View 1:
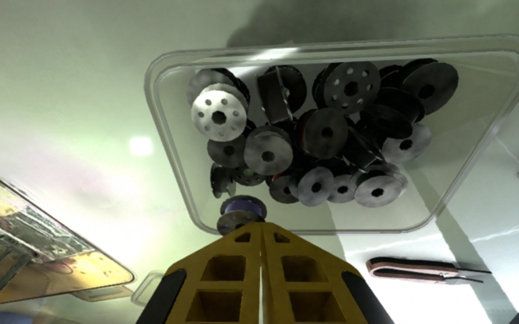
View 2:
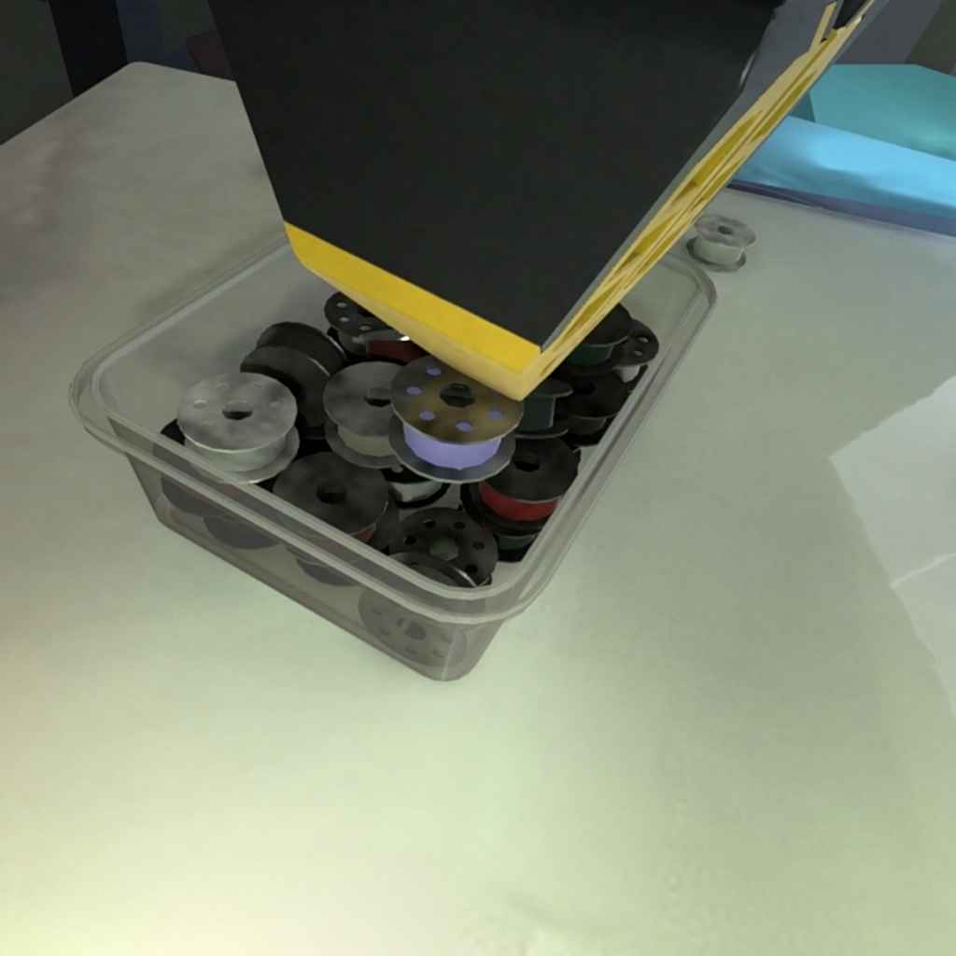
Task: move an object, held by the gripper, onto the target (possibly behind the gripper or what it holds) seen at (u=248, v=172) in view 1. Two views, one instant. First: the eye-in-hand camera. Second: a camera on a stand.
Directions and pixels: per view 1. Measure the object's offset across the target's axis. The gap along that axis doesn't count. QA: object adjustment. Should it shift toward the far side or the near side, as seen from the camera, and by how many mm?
Far side, 1.6 mm

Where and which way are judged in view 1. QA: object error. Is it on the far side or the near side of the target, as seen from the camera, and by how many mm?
Near side, 1.6 mm

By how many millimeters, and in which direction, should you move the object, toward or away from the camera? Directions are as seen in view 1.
1.6 mm away from the camera
